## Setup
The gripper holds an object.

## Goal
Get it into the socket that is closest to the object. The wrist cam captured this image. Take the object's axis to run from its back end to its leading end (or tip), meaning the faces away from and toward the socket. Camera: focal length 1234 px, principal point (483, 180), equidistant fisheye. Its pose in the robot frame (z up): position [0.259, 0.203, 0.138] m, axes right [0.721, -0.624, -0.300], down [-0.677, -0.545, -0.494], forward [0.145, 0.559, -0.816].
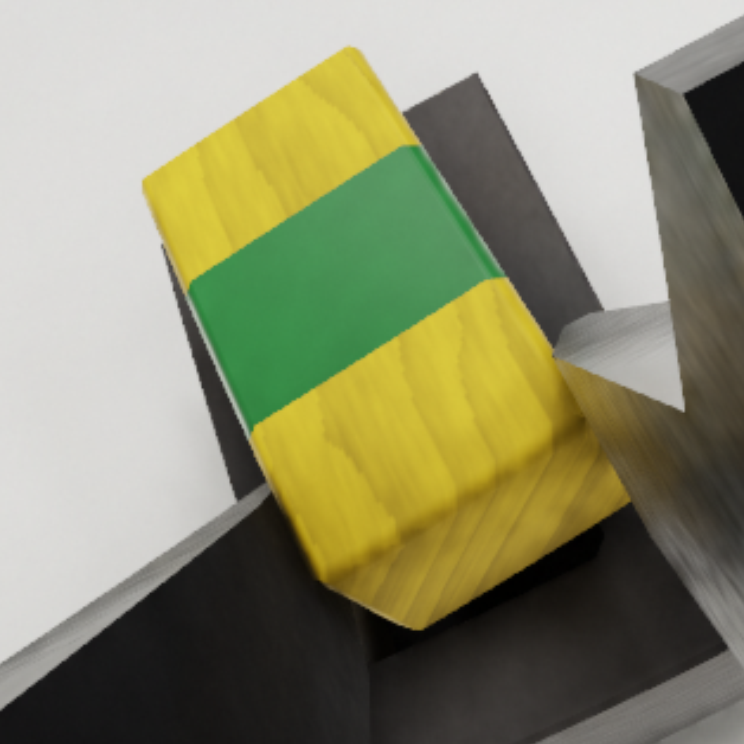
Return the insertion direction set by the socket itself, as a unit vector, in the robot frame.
[0.00, 0.00, -1.00]
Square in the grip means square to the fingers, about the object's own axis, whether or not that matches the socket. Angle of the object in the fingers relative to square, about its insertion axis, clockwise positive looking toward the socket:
-6°
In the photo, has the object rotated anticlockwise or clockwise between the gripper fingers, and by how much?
It has rotated 6° anticlockwise between the fingers.
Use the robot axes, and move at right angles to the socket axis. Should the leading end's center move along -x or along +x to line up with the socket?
-x
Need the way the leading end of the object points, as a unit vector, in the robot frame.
[-0.01, 0.01, -1.00]
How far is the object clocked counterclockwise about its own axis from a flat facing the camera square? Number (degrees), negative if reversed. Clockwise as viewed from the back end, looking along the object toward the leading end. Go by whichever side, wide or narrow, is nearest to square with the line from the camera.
-12
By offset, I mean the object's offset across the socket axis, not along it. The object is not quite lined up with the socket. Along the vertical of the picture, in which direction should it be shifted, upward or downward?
Downward
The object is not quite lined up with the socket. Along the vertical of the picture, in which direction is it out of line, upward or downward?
Upward
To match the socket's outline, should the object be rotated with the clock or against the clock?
with
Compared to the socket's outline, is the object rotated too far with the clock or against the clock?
against
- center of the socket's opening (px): (396, 402)
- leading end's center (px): (418, 377)
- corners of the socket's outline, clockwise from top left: (226, 278), (430, 168), (611, 549), (360, 669)
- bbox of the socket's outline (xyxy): [226, 168, 611, 669]
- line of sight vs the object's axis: 29°
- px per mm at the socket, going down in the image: 9.4
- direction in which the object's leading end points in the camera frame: [0.29, 0.50, 0.82]
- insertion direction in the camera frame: [0.30, 0.49, 0.82]
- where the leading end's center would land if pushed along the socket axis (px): (422, 381)
